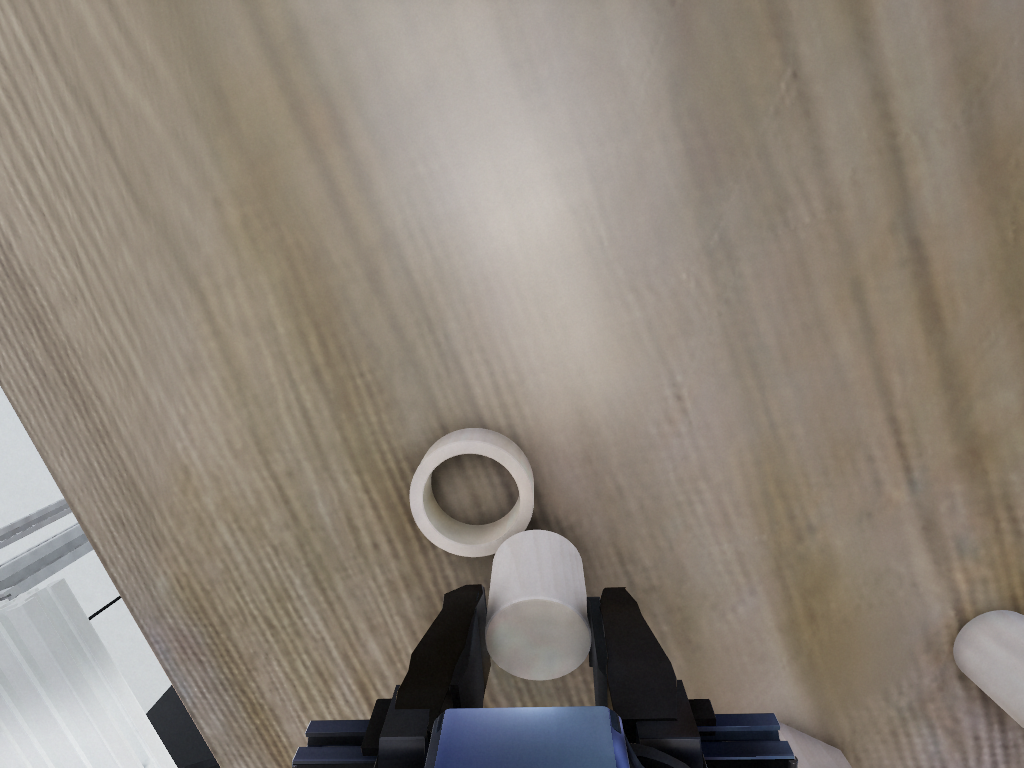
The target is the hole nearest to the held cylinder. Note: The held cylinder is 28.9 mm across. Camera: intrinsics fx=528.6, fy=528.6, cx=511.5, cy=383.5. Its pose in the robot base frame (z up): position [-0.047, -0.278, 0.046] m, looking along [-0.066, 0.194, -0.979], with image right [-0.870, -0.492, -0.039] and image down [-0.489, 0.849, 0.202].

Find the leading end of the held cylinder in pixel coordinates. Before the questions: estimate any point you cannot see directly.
x=537, y=567
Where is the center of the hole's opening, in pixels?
x=471, y=500
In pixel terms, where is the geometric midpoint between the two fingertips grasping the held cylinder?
x=537, y=615
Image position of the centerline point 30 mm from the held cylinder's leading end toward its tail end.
x=537, y=641
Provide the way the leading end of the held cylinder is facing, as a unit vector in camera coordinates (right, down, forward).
[0.04, -0.33, 0.94]
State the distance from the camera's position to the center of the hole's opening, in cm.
17.7 cm
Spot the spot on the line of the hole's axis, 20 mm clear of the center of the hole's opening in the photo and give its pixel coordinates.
x=463, y=529
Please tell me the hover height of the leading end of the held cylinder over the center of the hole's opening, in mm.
6 mm
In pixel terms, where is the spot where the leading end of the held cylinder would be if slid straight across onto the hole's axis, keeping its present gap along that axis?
x=469, y=508
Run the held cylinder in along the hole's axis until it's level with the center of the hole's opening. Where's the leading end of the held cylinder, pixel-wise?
x=537, y=558
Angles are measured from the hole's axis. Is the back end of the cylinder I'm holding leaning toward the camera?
No.
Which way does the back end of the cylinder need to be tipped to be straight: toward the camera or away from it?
The back end needs to be tipped toward the camera.
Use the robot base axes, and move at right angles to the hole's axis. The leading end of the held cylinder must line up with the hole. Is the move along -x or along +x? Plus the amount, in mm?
+x, 29 mm
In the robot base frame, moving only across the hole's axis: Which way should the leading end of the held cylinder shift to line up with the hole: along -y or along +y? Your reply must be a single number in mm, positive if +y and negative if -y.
-7
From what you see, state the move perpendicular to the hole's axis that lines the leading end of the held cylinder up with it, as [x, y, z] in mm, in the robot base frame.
[28.8, -6.7, 0.0]
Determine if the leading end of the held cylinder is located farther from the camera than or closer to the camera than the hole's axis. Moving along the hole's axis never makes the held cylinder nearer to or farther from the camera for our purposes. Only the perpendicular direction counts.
farther
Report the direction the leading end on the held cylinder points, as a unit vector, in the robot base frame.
[0.06, -0.12, -0.99]
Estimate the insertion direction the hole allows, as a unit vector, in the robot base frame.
[0.00, 0.00, -1.00]
